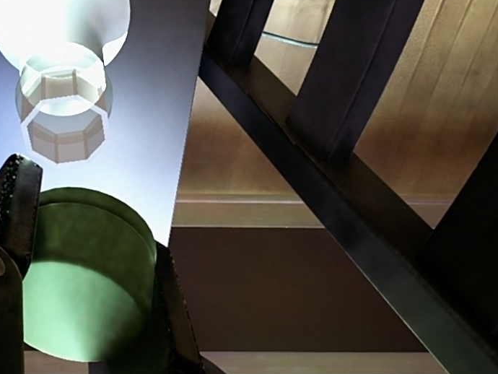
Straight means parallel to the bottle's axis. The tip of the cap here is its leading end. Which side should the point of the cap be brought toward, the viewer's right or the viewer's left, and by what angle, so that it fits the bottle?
The viewer's left, 13.3°
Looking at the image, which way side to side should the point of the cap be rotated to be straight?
Left
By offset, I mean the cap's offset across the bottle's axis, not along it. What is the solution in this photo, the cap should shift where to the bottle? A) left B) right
A
